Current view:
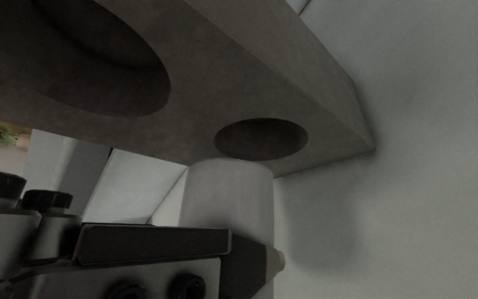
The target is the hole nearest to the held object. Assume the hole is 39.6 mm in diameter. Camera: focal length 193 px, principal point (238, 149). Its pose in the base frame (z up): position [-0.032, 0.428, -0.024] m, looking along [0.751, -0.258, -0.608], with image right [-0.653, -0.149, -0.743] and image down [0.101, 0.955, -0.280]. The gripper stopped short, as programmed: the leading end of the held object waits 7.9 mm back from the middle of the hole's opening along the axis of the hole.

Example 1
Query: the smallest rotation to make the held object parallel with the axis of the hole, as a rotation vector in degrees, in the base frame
[-1, 0, 4]

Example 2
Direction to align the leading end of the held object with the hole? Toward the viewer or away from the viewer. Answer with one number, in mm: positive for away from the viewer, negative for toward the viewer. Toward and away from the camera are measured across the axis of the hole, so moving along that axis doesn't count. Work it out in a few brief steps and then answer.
Leading end at (231, 170), hole at (260, 144)
Gap along the axis ≈ 7.9 mm
Pushed straight in, it lands at (231, 154)
Its miss has a component of 9.7 px away from the viewer
Scale that way ≈ 0.94 px/mm
Offset = 9.7 / 0.94 = 10.3 mm
Answer: -10.3

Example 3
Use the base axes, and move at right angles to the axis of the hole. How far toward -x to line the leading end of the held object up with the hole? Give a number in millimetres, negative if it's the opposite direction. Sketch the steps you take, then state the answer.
Move to the right ≈ 12.9 mm, along [-0.68, -0.16, -0.72]
Move away from the viewer ≈ -10.3 mm, along [0.70, 0.16, -0.70]
x: 12.9 × -0.68 + -10.3 × 0.7 = -16.0 mm
Answer: +16.0

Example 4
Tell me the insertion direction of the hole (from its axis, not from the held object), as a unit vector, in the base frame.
[0.23, -0.97, 0.00]

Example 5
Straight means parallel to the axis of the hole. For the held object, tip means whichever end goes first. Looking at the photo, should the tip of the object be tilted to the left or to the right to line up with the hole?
To the left.

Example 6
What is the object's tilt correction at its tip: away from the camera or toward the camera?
The tip needs 2° away from the camera.

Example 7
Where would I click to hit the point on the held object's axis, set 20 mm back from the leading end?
(227, 216)

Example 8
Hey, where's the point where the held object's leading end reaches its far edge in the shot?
(233, 180)

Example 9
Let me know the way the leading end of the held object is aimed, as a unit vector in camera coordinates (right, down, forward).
[0.06, -0.92, 0.38]

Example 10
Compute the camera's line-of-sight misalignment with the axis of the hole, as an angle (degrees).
64°

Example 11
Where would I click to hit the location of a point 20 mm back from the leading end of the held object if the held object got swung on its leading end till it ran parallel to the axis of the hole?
(230, 216)

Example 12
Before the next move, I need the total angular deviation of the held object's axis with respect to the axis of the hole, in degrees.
4°
